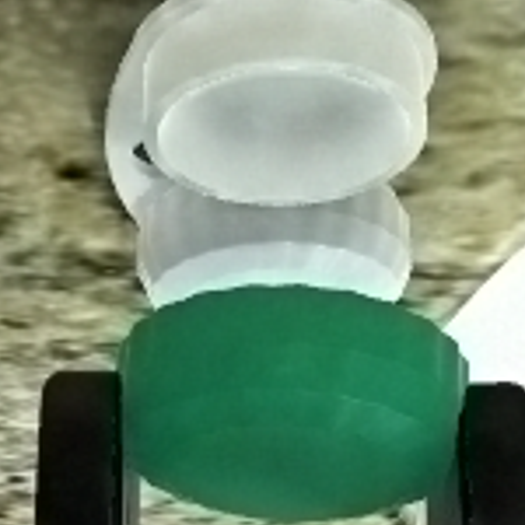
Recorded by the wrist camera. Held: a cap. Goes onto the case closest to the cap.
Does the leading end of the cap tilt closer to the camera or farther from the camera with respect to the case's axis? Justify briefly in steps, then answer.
If it were straight, the cap would be seen about 69° from end-on
It's seen about 63° from end-on
Its back end leans 69 - 63 = 6° closer to the camera, so its leading end points farther from the camera
Answer: farther

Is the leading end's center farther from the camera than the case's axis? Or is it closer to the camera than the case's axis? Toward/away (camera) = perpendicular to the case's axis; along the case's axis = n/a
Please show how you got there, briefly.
Leading end at [293, 372], case at [285, 139]
Gap along the axis ≈ 21.9 mm
Pushed straight on, it lands at [287, 161]
Its miss has a component of 21.5 px farther from the camera
Scale that way ≈ 5.24 px/mm
Offset = 21.5 / 5.24 = 4.1 mm
Answer: farther

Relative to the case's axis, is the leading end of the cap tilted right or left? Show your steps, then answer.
Leading end at [293, 372]
10 mm back along its center line: [288, 474]
If it were straight, that would be at [296, 478]
The difference has a component of 8.3 px left
At about 11.47 px/mm, that's 8.3 / 11.47 = 0.7 mm
Its back end leans asin(0.7 / 10) = 4° that way, so its leading end points right
Answer: right
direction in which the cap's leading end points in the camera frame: [0.04, -0.85, 0.52]
